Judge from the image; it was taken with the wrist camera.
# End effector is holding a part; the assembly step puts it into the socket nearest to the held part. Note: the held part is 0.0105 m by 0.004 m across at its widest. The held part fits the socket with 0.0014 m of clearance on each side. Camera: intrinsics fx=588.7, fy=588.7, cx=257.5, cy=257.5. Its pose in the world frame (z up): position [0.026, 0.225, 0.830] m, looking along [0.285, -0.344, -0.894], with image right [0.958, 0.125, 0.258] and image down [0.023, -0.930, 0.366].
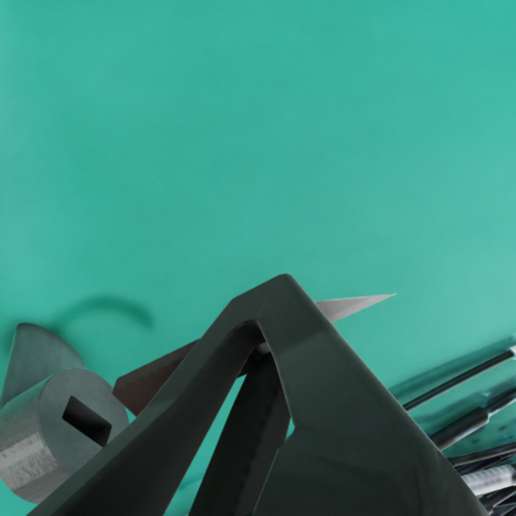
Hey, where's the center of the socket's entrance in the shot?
[88, 421]
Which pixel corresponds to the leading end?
[125, 401]
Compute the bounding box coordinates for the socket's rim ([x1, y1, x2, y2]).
[61, 394, 112, 449]
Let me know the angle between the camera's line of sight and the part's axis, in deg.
52 deg
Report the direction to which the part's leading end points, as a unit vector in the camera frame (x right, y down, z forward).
[-0.83, 0.43, 0.36]
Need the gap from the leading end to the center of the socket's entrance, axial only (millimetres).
13 mm
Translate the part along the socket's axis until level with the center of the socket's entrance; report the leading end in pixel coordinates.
[87, 421]
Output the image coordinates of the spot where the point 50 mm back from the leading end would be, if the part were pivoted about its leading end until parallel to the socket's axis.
[312, 302]
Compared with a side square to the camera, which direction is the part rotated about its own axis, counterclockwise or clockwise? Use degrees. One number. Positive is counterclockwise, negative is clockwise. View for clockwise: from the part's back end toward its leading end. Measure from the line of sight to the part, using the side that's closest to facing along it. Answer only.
35
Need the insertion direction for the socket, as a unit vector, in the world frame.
[-0.63, -0.67, -0.39]
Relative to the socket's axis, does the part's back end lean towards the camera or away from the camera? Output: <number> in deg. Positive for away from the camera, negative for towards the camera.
3
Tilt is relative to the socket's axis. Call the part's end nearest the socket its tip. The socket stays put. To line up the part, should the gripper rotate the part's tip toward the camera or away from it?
Rotate the tip 3° away from the camera.
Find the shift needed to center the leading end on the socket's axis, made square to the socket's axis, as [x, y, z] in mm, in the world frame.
[0.2, -0.1, -0.2]
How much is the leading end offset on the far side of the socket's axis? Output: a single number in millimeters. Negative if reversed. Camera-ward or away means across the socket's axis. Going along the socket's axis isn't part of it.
0
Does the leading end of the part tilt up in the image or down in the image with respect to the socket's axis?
Up
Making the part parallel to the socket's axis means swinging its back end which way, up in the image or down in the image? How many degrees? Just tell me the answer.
Up, 2 deg
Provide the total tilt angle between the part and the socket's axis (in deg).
4 deg
